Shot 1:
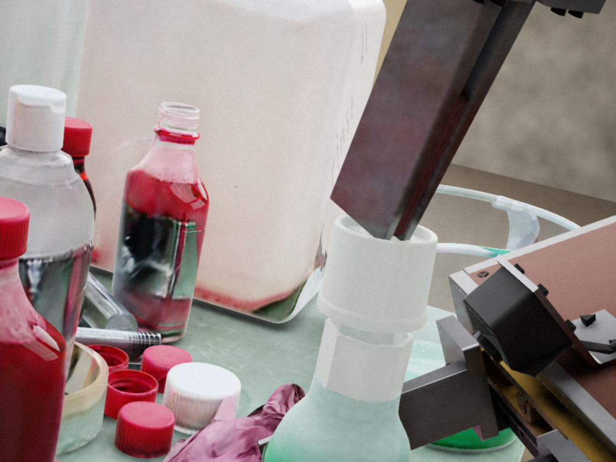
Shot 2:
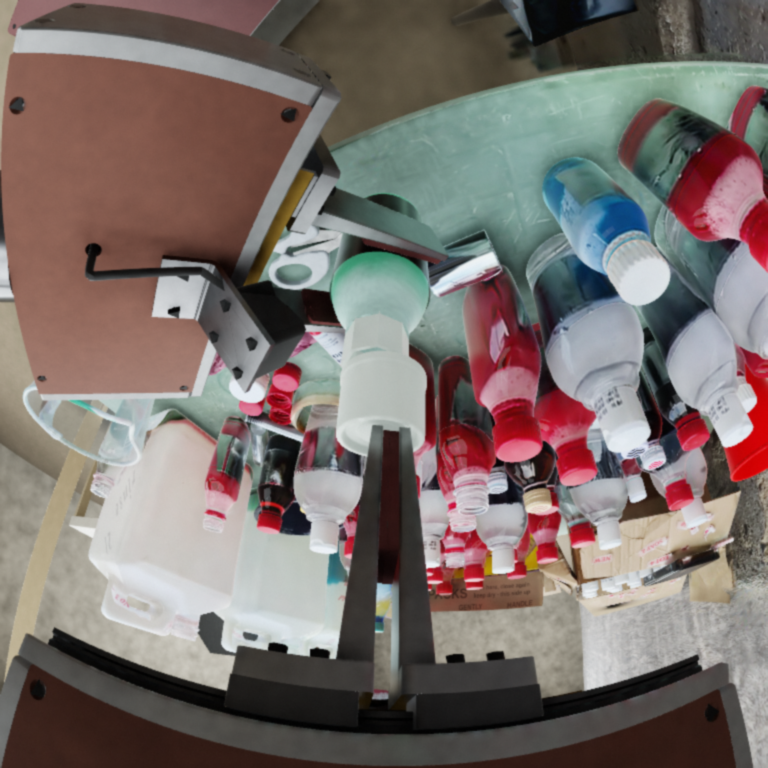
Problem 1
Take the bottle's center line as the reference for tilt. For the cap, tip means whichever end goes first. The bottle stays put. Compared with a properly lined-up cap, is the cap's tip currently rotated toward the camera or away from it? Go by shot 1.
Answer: The tip is rotated 3° toward the camera.
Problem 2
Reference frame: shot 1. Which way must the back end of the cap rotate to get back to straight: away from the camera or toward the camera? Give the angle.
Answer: Toward the camera, 3°
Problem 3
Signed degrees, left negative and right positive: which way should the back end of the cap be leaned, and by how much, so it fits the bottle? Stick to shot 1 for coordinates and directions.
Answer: +2°
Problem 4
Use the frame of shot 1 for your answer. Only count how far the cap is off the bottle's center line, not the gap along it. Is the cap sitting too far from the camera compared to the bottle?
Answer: No
